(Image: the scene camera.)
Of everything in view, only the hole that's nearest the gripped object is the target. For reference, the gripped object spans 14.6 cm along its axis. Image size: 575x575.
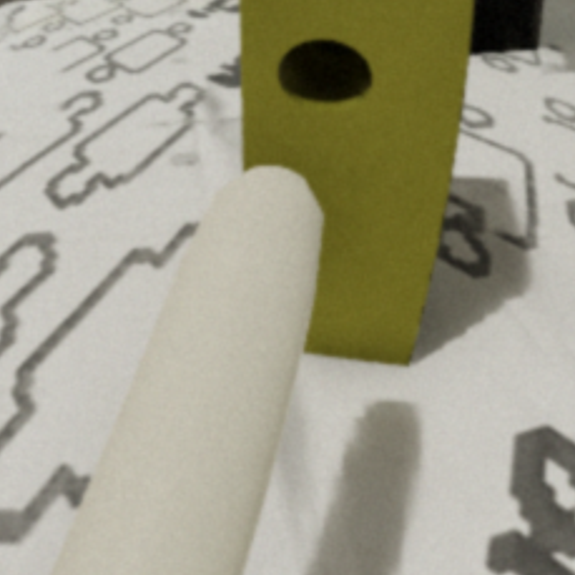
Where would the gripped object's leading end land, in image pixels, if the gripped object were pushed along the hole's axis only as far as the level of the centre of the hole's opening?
(311, 87)
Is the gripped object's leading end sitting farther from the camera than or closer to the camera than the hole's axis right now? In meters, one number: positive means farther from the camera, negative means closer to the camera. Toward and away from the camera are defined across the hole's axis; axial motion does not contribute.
+0.0023
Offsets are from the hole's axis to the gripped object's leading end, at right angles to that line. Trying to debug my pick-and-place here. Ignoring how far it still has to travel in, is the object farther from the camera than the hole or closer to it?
Farther
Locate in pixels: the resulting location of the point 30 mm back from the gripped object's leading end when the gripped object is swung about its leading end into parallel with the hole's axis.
(178, 417)
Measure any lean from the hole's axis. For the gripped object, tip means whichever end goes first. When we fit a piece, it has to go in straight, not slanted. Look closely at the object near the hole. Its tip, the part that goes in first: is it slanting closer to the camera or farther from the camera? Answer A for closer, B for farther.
A
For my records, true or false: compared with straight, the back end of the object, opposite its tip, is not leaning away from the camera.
False
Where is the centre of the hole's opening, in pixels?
(324, 76)
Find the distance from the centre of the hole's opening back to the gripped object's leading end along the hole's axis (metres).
0.0282 m
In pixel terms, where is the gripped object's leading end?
(274, 184)
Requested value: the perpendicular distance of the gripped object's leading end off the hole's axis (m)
0.0026 m
